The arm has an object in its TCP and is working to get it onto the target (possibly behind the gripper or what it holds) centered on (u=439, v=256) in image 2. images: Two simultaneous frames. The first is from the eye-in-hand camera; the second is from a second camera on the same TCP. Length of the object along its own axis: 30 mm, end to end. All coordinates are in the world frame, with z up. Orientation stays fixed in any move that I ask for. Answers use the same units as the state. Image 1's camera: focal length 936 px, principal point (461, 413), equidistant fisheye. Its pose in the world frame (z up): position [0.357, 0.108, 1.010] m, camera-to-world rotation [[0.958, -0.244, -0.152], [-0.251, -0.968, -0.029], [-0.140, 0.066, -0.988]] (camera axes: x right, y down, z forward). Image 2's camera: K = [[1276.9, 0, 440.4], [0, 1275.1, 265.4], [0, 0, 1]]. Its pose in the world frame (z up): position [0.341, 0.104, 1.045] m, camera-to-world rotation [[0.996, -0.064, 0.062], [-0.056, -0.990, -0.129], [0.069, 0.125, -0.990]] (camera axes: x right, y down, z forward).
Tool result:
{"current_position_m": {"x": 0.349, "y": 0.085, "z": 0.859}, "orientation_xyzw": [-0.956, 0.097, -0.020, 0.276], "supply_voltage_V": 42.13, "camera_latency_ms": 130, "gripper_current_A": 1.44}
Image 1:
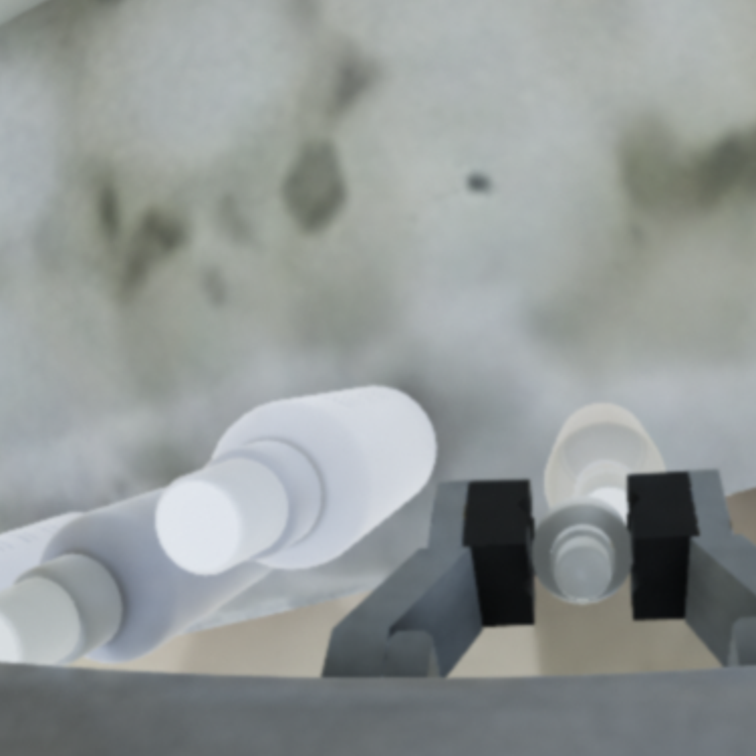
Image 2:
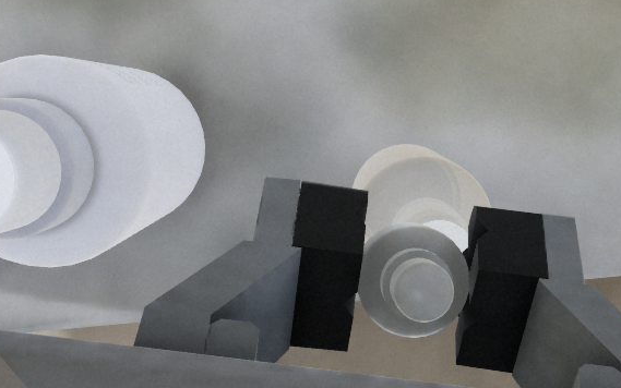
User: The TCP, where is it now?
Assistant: {"x": 0.349, "y": 0.085, "z": 0.859}
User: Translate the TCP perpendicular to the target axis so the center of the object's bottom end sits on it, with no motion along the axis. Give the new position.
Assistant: {"x": 0.354, "y": 0.087, "z": 0.859}
